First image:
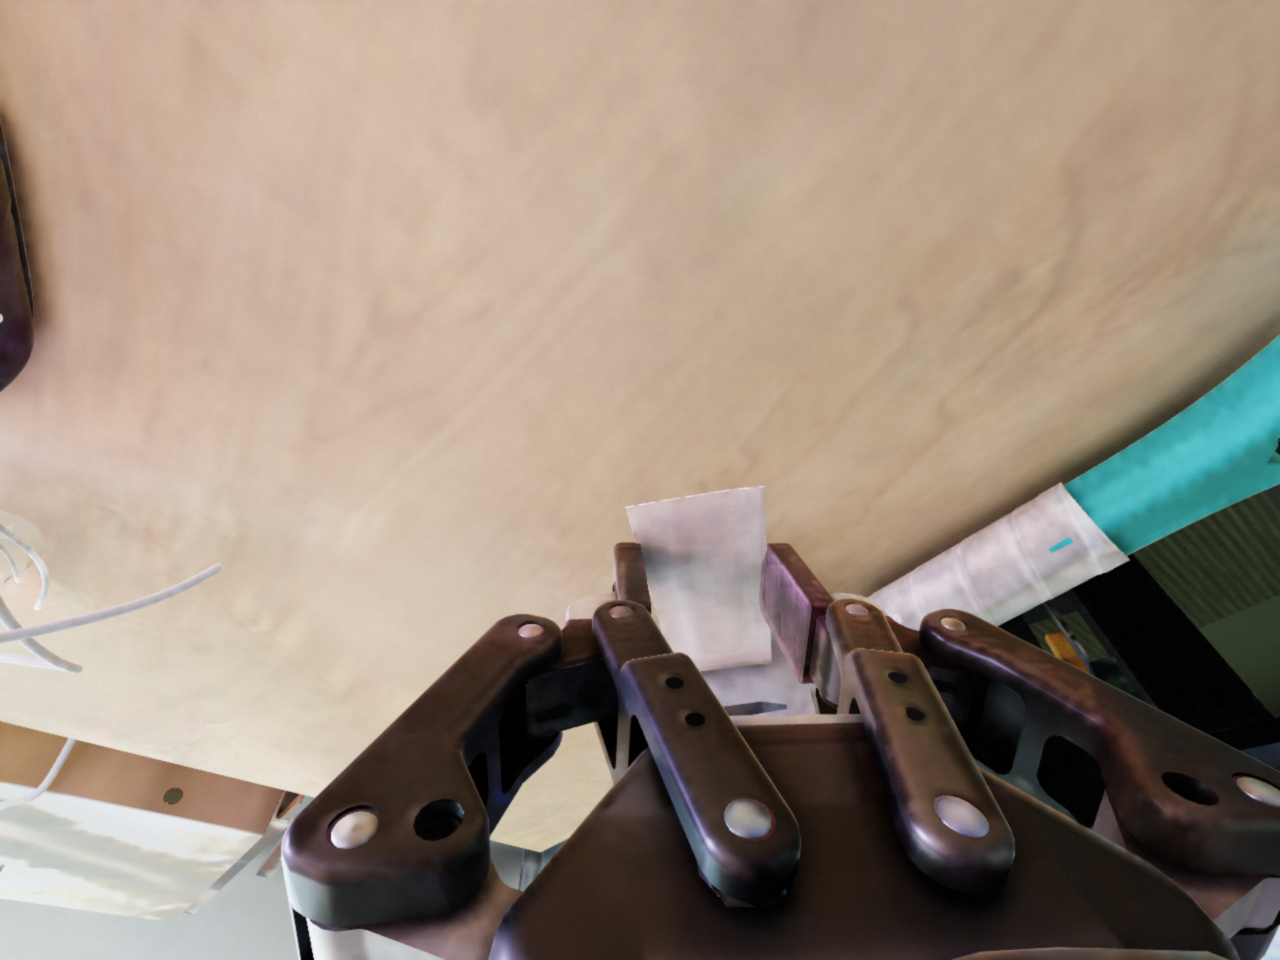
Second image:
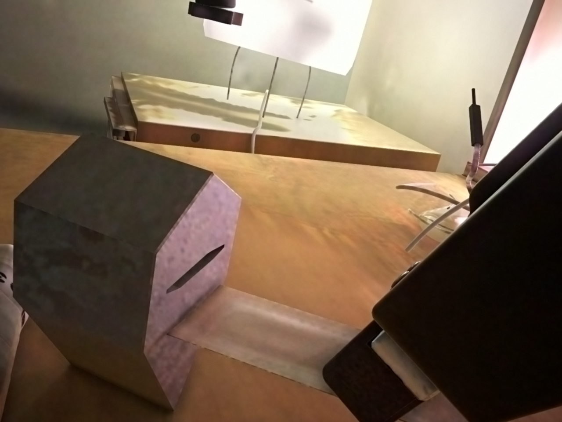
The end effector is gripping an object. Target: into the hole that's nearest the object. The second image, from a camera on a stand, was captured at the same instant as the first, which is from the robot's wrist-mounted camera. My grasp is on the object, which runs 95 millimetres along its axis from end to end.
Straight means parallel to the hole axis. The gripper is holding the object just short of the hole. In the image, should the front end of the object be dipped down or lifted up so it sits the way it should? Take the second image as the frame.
up
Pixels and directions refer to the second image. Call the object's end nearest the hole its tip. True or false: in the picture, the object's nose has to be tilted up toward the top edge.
True
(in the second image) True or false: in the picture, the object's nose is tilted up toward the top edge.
False
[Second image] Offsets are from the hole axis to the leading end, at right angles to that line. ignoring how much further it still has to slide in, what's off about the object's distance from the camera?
it's too far
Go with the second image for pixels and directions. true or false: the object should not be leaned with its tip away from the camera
true
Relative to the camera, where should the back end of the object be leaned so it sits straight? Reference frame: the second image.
Away from the camera
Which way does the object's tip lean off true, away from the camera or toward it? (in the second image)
Away
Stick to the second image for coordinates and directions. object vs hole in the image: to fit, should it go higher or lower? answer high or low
high
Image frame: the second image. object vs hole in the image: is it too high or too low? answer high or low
low
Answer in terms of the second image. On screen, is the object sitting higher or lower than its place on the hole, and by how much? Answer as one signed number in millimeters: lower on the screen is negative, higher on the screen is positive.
-13 mm
